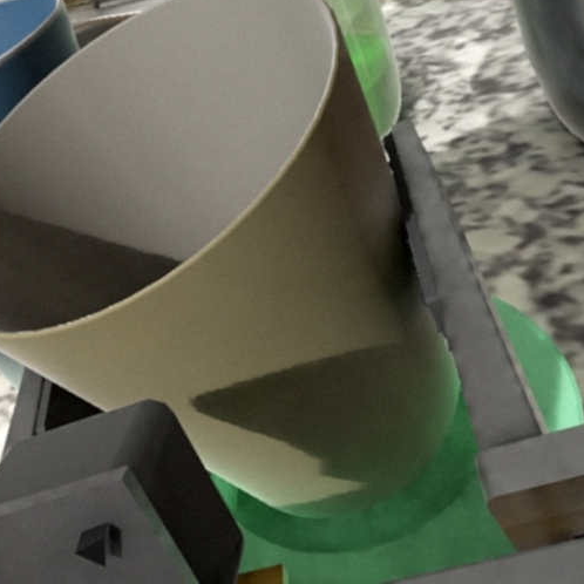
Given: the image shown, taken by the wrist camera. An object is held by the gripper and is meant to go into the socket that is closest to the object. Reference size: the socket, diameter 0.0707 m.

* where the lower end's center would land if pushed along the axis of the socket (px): [347, 419]
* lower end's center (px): [339, 398]
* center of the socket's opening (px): [343, 420]
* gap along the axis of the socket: 7.4 mm
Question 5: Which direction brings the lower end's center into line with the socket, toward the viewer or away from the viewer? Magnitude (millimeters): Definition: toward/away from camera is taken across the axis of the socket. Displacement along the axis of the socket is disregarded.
0.0 mm
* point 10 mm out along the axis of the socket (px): [331, 393]
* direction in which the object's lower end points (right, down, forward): [0.50, 0.64, 0.59]
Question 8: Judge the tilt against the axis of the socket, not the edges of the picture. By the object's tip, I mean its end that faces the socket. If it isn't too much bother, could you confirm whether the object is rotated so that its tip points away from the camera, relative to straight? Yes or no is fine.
Yes
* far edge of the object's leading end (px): [302, 317]
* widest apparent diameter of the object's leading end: 246 px
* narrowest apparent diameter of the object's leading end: 200 px
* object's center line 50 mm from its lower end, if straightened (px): [273, 238]
